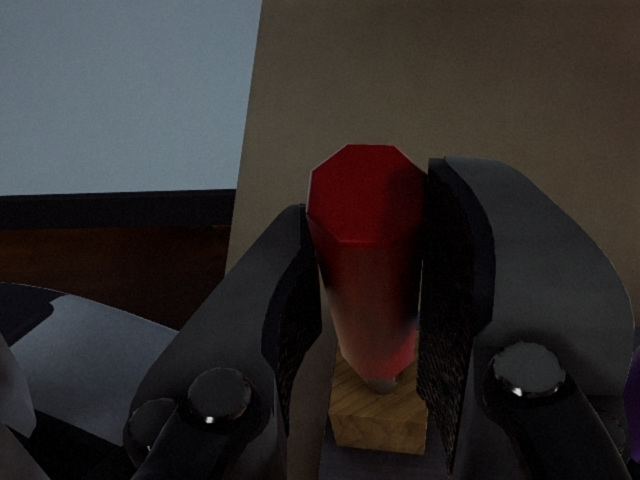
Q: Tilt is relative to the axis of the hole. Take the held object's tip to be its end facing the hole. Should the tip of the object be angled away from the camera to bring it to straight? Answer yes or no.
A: no
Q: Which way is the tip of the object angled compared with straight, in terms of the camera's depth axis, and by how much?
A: Away from the camera, 8°
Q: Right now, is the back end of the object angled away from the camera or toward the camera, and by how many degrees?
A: Toward the camera, 8 degrees
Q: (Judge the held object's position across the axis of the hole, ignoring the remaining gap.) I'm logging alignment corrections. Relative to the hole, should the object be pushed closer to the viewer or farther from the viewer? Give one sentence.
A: It should be pushed farther from the viewer.
